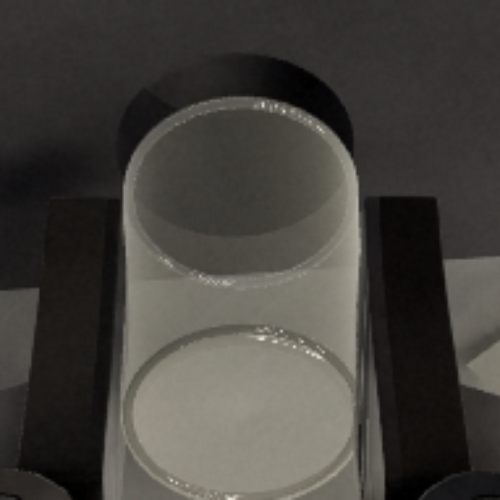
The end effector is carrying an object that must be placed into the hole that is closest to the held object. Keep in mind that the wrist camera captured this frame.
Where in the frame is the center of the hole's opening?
(235, 149)
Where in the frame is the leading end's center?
(241, 193)
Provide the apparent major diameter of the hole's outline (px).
238
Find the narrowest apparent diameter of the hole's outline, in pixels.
183
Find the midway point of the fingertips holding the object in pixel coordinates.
(243, 283)
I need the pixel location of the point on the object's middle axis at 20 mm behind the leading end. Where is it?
(243, 320)
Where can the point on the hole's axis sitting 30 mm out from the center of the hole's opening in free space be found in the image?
(243, 355)
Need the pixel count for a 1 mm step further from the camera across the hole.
7.3
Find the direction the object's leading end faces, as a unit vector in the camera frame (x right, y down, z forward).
[-0.03, -0.62, 0.78]
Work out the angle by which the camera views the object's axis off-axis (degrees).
37
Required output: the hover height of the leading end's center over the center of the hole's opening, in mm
6.7
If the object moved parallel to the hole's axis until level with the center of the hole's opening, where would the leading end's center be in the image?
(239, 151)
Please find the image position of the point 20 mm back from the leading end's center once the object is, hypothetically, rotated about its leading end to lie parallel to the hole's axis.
(247, 332)
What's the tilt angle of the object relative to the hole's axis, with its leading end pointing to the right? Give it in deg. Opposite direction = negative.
1
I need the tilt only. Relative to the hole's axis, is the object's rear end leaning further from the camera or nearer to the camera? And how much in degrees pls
5 degrees nearer
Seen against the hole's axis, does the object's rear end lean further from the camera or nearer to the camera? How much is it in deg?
5 degrees nearer
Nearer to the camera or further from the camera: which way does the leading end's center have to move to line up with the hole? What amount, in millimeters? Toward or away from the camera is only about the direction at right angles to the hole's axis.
0.4 mm nearer
